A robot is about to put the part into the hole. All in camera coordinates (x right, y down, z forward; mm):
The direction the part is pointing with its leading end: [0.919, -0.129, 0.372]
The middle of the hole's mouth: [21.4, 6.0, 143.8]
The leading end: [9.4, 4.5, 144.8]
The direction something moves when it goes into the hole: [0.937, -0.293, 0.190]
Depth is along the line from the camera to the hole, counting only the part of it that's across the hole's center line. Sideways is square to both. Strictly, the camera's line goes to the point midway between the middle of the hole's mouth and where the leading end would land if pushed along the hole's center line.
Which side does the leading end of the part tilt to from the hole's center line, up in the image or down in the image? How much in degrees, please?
down, 8°

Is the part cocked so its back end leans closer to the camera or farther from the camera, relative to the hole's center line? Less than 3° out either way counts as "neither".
closer

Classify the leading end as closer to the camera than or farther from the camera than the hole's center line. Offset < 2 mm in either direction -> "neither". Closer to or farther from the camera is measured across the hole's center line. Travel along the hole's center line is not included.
farther

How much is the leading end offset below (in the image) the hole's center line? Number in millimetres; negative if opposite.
-5.2
